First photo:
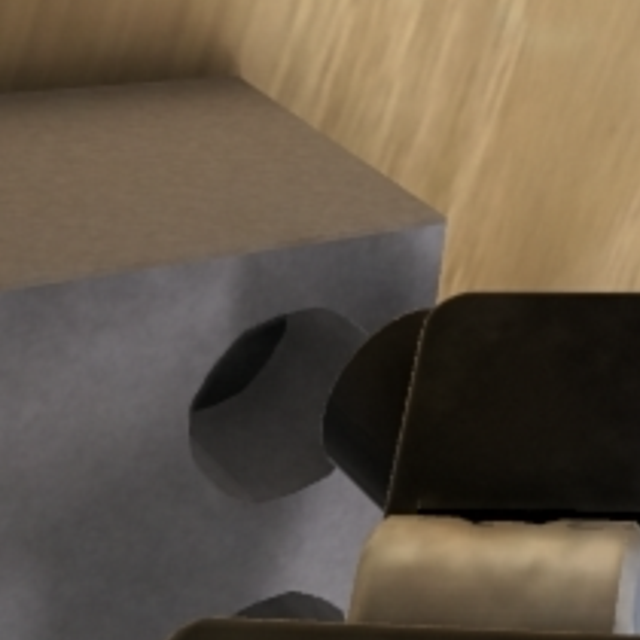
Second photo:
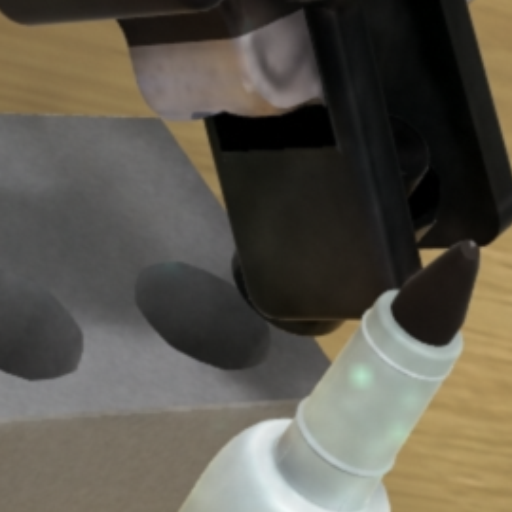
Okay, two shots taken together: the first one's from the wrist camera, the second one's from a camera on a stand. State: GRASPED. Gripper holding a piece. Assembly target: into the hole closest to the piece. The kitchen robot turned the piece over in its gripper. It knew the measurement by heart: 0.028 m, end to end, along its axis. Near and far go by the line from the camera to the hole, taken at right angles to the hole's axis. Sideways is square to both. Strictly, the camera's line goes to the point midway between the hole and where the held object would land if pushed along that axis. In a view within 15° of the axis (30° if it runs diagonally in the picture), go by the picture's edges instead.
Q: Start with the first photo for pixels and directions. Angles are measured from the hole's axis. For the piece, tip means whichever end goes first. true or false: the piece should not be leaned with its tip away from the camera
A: false
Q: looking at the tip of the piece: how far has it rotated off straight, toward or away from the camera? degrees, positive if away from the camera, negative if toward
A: -11°
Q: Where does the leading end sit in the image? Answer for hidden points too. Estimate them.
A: (395, 389)
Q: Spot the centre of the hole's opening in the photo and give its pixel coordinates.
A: (287, 407)
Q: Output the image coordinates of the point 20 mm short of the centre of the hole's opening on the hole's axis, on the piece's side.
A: (412, 522)
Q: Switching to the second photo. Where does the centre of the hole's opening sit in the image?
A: (203, 315)
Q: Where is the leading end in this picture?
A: (289, 284)
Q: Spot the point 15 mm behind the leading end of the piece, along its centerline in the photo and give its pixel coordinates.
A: (344, 209)
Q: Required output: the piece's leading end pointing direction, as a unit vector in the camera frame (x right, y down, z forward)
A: [-0.42, 0.62, 0.66]
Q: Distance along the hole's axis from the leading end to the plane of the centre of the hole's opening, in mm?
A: 9.5 mm
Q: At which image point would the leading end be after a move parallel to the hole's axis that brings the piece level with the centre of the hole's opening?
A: (254, 339)
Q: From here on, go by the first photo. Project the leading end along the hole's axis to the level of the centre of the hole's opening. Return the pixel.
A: (337, 340)
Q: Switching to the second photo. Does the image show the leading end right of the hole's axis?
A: Yes
